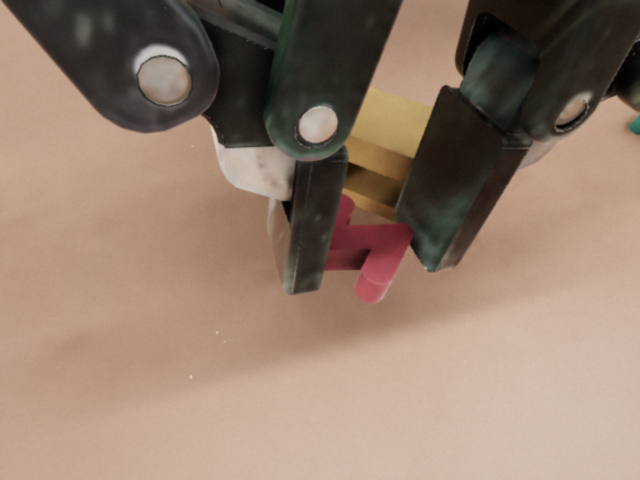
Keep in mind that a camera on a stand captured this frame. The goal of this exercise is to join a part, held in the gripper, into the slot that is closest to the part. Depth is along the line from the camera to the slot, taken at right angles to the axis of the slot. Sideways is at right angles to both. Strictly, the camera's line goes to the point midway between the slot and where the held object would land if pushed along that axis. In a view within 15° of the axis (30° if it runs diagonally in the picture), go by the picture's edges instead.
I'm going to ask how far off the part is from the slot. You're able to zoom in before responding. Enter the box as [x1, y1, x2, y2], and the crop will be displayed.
[290, 110, 520, 340]
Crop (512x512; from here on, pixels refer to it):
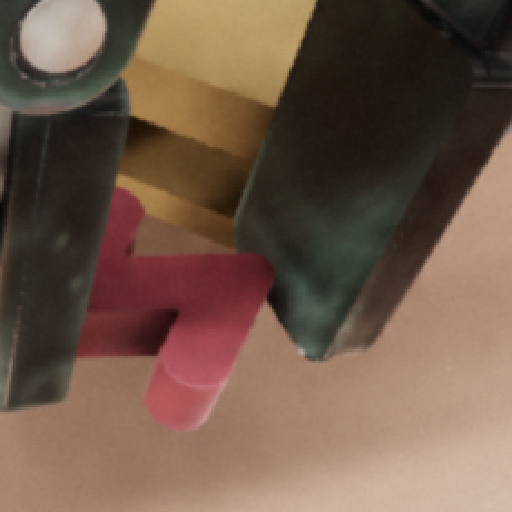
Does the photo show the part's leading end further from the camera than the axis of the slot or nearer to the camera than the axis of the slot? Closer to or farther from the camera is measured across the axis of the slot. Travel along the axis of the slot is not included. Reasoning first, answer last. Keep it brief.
Leading end at (179, 241), slot at (180, 167)
Gap along the axis ≈ 11.0 mm
Pushed straight in, it lands at (210, 193)
Its miss has a component of 5.1 px further from the camera
Scale that way ≈ 6.25 px/mm
Offset = 5.1 / 6.25 = 0.8 mm
So: further
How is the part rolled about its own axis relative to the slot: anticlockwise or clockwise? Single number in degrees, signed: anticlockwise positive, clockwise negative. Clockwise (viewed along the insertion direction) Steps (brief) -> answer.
Across its leading end, its midline runs from (96, 203) to (266, 281)
Matched to the slot, that would run from (95, 207) to (268, 276)
So it's rolled about 4° clockwise
So: -4
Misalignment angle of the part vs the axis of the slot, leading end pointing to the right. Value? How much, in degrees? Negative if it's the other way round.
-2
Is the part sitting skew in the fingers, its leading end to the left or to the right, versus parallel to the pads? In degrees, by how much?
right, 44°
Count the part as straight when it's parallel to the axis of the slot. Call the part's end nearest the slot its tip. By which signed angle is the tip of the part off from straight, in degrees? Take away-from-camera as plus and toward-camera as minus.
-2°
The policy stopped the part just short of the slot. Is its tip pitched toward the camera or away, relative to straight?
Its tip is pitched toward the camera.
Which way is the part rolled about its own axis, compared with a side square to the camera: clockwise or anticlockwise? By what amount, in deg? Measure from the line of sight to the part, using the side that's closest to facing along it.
anticlockwise, 7°
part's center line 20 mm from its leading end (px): (112, 354)
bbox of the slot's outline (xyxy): [89, 103, 283, 230]
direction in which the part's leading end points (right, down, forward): [0.44, -0.64, 0.64]
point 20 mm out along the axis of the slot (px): (116, 255)
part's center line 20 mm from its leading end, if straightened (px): (109, 347)
